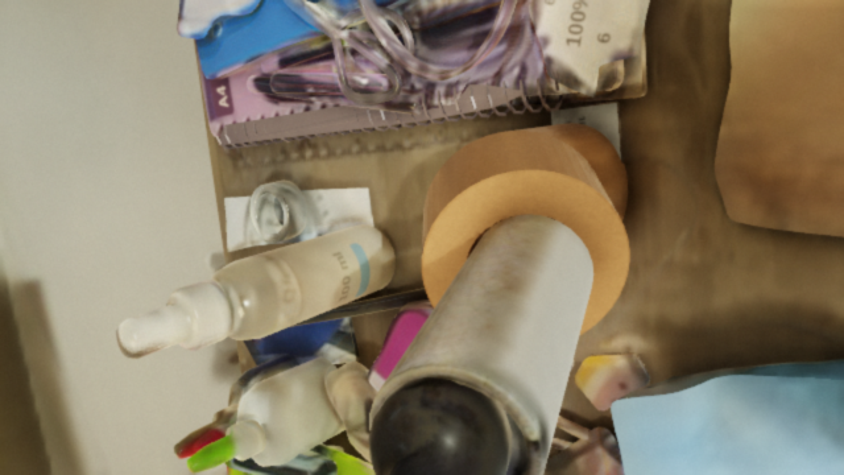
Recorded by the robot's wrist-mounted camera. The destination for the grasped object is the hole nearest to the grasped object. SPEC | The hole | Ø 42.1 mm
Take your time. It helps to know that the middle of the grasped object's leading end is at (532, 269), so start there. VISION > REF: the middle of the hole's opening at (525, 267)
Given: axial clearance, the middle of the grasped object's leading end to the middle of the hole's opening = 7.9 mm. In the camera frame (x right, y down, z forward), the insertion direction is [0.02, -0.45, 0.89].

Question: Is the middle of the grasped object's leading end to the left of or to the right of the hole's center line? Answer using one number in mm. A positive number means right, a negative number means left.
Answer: +2.2
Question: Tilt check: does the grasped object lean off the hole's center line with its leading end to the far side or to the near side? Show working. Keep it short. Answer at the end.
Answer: Leading end at (532, 269)
50 mm back along its center line: (502, 340)
If it were straight, that would be at (554, 357)
The difference has a component of 22.0 px to the near side
At about 2.93 px/mm, that's 22.0 / 2.93 = 7.5 mm
Its back end leans asin(7.5 / 50) = 9° that way, so its leading end points to the far side
Answer: Far side
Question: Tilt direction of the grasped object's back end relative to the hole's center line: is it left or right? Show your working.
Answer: Leading end at (532, 269)
50 mm back along its center line: (502, 340)
If it were straight, that would be at (554, 357)
The difference has a component of 46.0 px left
At about 3.6 px/mm, that's 46.0 / 3.6 = 12.8 mm
Its back end leans asin(12.8 / 50) = 15° that way, so its leading end points right
Answer: Left
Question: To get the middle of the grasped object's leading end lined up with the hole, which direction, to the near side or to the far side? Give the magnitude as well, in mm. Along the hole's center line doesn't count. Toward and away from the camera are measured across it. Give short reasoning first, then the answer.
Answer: Leading end at (532, 269), hole at (525, 267)
Gap along the axis ≈ 7.9 mm
Pushed straight in, it lands at (529, 258)
Its miss has a component of 7.7 px to the near side
Scale that way ≈ 2.46 px/mm
Offset = 7.7 / 2.46 = 3.1 mm
Answer: Far side, 3.1 mm
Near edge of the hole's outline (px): (512, 215)
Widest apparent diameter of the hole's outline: 120 px
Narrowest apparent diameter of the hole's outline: 101 px
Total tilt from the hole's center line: 17 degrees
